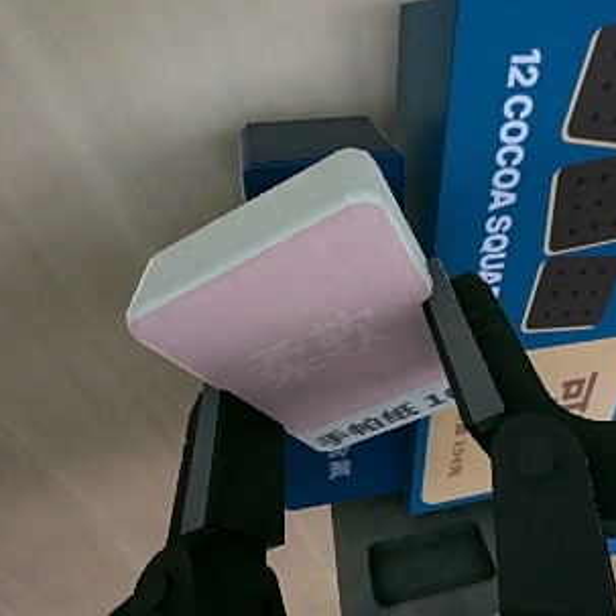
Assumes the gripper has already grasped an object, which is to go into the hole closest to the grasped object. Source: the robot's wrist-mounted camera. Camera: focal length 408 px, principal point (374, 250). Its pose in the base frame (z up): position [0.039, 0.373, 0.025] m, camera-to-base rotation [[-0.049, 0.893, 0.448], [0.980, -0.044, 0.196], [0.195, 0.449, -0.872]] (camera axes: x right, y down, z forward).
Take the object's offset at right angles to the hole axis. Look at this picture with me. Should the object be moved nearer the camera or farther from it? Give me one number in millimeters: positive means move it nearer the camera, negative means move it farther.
-8 mm
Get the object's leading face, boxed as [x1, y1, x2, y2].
[324, 337, 485, 456]
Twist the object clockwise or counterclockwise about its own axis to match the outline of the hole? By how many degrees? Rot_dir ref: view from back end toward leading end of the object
5.4 deg counterclockwise
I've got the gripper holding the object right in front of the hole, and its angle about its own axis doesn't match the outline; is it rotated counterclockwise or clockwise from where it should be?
It's rotated 5.4° clockwise from where it should be.
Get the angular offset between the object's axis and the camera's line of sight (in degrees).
35.3
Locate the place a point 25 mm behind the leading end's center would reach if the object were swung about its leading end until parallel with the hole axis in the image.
(394, 329)
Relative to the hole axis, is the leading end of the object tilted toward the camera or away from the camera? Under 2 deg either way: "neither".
away
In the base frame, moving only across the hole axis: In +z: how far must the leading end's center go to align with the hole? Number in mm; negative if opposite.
-5
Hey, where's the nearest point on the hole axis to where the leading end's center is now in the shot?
(433, 376)
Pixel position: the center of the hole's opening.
(429, 560)
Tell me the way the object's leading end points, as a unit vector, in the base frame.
[0.85, 0.50, -0.14]
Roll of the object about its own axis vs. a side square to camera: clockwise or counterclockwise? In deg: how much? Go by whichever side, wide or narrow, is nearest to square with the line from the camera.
25.1 deg clockwise
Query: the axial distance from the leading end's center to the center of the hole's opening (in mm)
111
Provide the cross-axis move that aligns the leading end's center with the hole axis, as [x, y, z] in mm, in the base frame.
[-1.4, 13.1, -4.7]
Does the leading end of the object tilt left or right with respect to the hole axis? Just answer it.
right
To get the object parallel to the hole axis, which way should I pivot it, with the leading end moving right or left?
left
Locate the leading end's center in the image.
(396, 394)
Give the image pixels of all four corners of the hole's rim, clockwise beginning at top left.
(364, 544), (476, 518), (499, 577), (375, 610)
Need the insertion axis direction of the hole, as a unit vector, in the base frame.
[0.99, 0.10, 0.00]
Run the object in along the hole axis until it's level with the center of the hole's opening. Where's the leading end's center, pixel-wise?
(403, 580)
